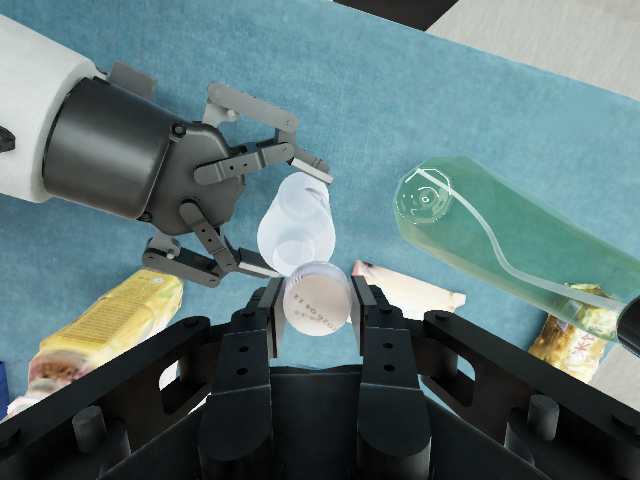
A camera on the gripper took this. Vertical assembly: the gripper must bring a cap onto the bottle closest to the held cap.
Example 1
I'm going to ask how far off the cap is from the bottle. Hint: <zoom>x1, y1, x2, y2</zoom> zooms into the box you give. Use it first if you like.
<zoom>230, 230, 380, 380</zoom>
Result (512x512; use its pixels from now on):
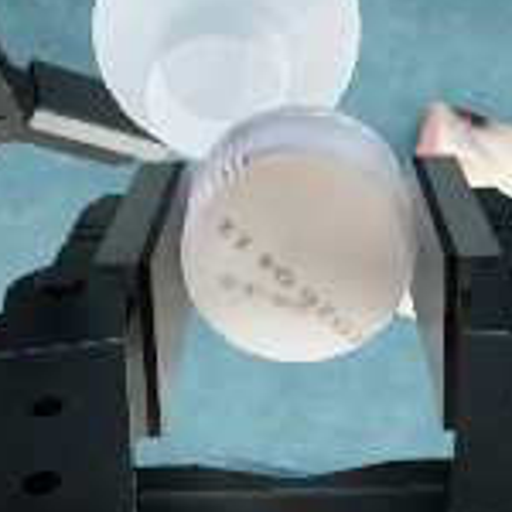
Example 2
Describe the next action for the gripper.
Tilt the cap's tail end 7 deg farther from the camera, pivoting on its leading end. Move the cap 14.5 mm left and 3.0 mm closer to the camera. Then push it straight on.
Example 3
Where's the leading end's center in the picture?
[299, 208]
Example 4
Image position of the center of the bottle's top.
[216, 100]
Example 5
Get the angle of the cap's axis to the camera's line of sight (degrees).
22
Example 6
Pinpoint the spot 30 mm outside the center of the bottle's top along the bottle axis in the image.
[204, 178]
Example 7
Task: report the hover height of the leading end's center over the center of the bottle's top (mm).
32.9
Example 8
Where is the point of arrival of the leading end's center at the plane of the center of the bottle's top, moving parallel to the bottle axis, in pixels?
[295, 119]
